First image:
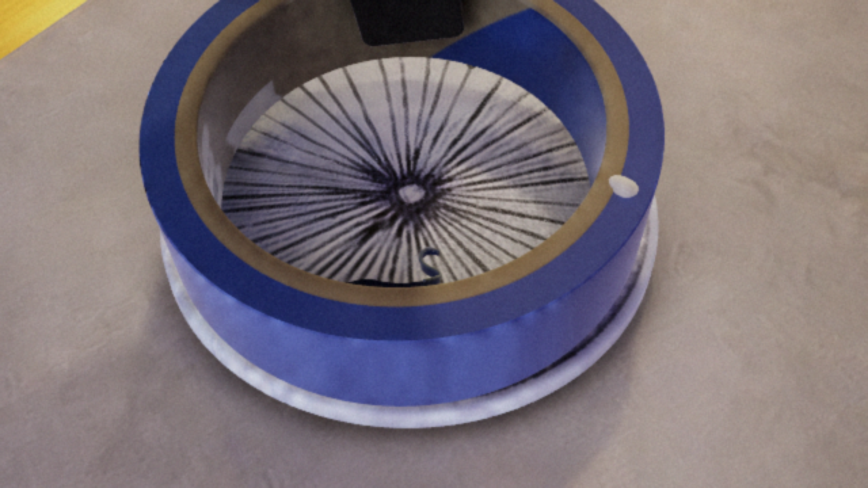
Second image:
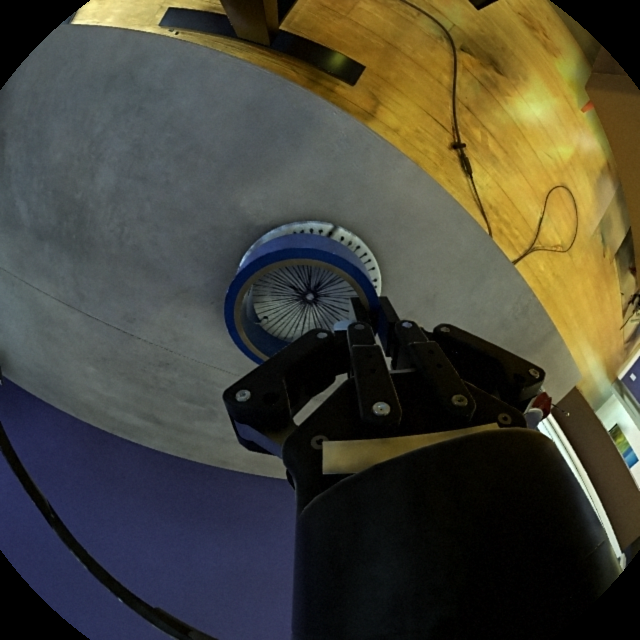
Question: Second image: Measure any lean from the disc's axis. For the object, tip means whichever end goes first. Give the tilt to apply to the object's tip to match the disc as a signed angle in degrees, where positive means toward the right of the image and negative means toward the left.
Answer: -6°
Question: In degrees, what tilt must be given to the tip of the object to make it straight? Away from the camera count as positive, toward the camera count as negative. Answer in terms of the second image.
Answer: -2°
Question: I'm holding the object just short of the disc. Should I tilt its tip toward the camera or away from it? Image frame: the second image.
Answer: Toward the camera.
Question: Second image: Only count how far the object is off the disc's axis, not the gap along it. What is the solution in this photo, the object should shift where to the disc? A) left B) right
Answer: B
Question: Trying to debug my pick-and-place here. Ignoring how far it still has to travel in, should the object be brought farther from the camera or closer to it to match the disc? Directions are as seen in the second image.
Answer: Farther
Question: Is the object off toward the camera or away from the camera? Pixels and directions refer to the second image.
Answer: toward the camera
